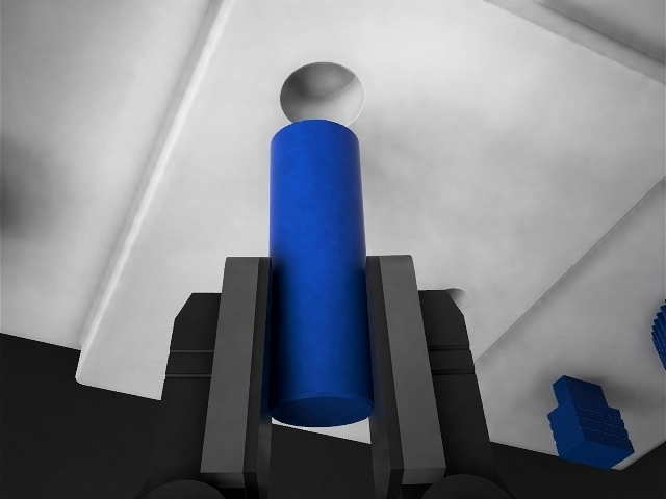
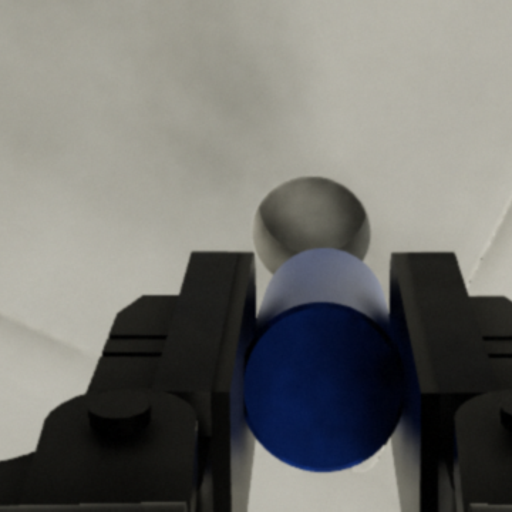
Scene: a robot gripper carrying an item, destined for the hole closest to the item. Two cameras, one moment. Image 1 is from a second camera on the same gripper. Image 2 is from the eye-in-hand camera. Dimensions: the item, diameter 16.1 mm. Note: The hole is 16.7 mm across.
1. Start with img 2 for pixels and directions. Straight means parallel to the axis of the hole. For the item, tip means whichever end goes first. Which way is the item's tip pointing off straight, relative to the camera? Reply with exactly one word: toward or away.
away
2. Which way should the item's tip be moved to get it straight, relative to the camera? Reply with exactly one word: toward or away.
toward
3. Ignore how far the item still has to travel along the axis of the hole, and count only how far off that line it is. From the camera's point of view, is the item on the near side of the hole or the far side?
The far side.
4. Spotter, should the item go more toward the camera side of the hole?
Yes
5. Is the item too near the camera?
No
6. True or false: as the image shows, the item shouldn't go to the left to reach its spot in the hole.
False
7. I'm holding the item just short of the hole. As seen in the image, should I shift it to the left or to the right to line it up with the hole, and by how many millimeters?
To the left, 2.4 mm
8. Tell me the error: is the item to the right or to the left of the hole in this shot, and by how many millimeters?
To the right, 2.4 millimeters
